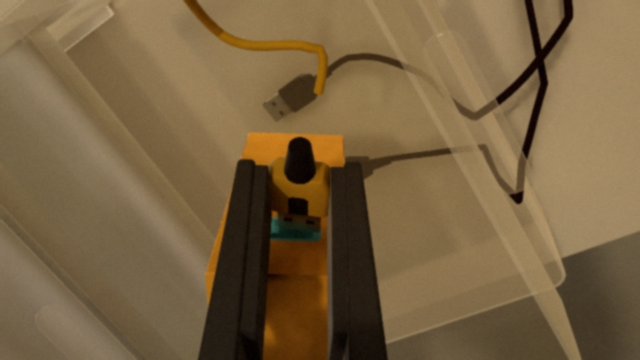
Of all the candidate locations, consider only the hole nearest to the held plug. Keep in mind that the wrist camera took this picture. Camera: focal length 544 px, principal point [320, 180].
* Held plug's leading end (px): [300, 223]
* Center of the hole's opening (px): [282, 228]
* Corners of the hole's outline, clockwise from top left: [253, 218], [314, 220], [313, 239], [249, 237]
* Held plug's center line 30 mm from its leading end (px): [300, 168]
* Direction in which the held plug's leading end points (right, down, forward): [-0.03, 0.50, 0.86]
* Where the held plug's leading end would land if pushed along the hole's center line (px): [300, 232]
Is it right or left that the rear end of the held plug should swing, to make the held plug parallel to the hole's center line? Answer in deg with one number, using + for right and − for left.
1
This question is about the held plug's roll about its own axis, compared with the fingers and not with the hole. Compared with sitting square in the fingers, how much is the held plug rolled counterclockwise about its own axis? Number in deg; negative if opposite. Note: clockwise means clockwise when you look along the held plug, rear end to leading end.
-7
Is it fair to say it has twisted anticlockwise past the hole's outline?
No
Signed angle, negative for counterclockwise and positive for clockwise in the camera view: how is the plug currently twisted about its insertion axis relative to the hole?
6°
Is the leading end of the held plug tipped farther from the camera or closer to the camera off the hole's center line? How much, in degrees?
Farther, 30°
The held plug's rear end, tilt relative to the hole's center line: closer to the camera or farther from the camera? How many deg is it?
Closer, 30°
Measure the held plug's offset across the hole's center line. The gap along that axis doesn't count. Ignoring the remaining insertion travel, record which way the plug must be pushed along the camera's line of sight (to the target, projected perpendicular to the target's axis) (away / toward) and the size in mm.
Away, 1.9 mm
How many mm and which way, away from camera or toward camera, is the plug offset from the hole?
1.9 mm toward the camera.
